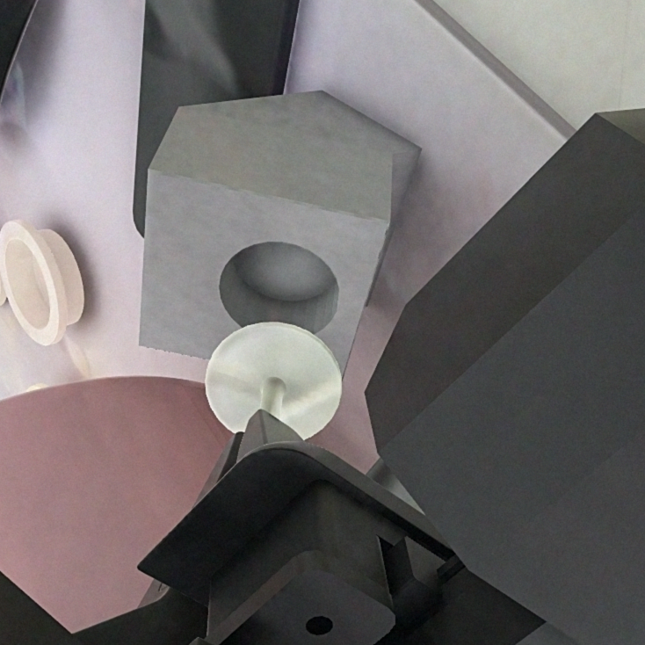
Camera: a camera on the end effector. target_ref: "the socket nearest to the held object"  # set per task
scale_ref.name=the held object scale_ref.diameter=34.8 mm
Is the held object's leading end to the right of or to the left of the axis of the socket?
right
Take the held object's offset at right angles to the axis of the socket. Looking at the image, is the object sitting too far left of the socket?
No
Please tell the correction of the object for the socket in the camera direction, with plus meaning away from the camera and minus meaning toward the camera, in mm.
+1 mm
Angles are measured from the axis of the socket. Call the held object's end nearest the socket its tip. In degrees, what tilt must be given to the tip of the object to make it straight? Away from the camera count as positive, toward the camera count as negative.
-15°
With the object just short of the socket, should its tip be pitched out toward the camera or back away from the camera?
Out toward the camera
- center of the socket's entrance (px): [279, 293]
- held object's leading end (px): [273, 384]
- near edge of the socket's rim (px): [288, 242]
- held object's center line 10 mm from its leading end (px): [271, 402]
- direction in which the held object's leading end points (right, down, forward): [0.03, -0.48, 0.88]
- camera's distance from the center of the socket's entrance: 23.6 cm
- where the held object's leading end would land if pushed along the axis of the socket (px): [290, 293]
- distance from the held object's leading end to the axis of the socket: 3 mm
